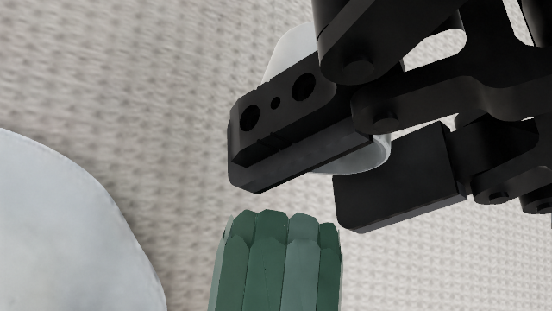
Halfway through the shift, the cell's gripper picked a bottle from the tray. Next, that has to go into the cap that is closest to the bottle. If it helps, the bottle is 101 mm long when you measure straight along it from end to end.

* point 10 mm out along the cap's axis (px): [316, 185]
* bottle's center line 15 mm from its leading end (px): [277, 282]
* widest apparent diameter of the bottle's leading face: 113 px
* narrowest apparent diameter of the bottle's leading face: 30 px
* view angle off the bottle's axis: 74.8°
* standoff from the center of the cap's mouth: 21.3 mm
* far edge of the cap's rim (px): [315, 172]
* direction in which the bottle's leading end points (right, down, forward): [0.11, -0.92, 0.38]
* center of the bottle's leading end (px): [283, 225]
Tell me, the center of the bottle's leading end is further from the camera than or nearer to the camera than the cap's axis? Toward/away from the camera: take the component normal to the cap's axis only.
further
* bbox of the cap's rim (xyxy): [257, 125, 382, 172]
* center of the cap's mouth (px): [319, 151]
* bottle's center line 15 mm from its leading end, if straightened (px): [278, 282]
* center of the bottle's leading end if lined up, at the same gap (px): [312, 226]
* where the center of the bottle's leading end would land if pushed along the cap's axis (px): [291, 151]
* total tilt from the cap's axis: 1.7°
